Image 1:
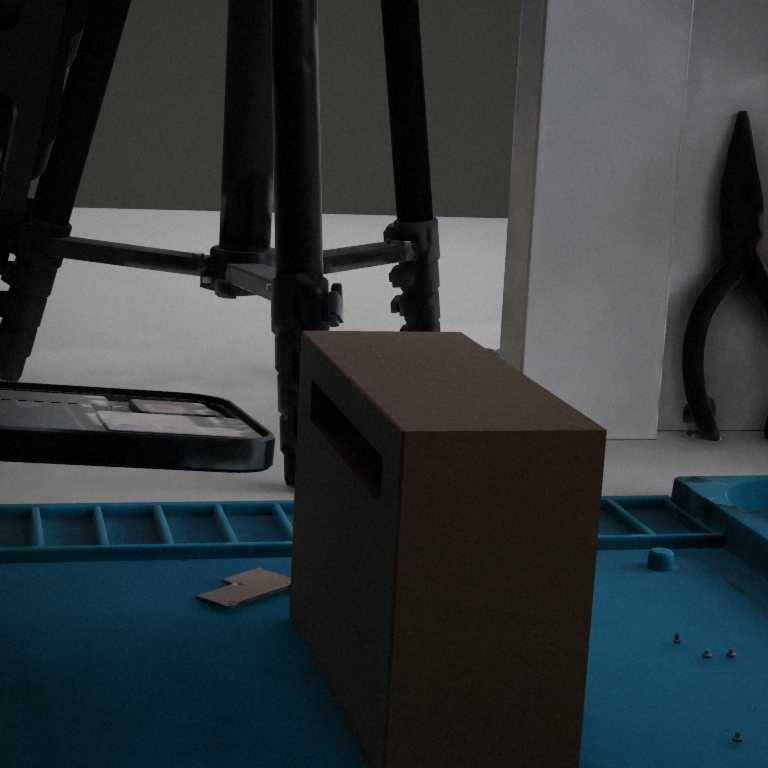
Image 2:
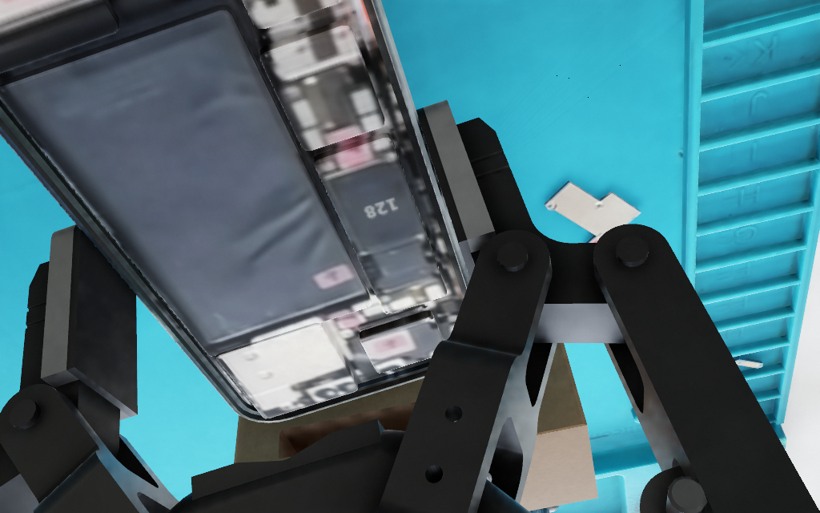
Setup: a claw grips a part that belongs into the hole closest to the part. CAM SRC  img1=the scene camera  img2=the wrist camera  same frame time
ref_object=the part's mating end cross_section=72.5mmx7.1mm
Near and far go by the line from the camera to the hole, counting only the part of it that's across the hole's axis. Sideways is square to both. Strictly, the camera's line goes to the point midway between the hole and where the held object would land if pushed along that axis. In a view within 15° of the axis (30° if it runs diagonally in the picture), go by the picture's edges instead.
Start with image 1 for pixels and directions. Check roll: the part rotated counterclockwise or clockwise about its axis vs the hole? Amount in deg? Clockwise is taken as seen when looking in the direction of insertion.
5.2 degrees counterclockwise
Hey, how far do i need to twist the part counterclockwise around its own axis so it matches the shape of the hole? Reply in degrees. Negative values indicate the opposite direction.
-5.2
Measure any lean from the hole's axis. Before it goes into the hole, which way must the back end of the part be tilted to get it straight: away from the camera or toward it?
The back end must be tilted 2.5° away from the camera.
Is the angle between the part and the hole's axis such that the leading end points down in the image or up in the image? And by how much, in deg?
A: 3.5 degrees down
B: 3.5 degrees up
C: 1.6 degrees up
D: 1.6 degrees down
A
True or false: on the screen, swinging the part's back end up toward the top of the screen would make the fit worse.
True
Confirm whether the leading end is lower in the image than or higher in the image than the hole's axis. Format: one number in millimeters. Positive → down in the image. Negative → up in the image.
-1.3
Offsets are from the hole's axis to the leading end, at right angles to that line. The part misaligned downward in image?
No
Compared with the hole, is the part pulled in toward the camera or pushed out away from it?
Pulled in
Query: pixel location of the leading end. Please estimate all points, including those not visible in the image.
[251, 431]
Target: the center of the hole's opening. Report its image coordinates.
[342, 436]
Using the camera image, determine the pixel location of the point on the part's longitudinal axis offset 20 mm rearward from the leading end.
[163, 426]
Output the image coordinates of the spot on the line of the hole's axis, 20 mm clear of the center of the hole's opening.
[257, 437]
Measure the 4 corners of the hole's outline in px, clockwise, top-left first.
[311, 379], [382, 457], [379, 504], [310, 419]
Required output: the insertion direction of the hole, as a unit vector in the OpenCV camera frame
[0.97, 0.00, 0.24]
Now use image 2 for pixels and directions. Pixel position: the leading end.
[371, 384]
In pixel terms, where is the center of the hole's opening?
[396, 420]
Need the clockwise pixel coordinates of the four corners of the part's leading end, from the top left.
[272, 405], [467, 343], [473, 363], [274, 426]
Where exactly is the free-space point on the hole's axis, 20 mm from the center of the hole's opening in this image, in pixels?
[379, 381]
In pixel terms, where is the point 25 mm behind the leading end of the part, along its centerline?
[342, 335]
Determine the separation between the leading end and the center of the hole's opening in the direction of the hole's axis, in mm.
21.8
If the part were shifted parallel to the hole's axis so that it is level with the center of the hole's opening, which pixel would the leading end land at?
[390, 426]
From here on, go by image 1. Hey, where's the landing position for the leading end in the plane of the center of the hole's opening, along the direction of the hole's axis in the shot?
[345, 430]
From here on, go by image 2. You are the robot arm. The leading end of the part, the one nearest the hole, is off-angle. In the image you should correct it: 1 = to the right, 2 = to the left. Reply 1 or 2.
2
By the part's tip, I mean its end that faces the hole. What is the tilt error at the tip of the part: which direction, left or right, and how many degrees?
Right, 2.7°
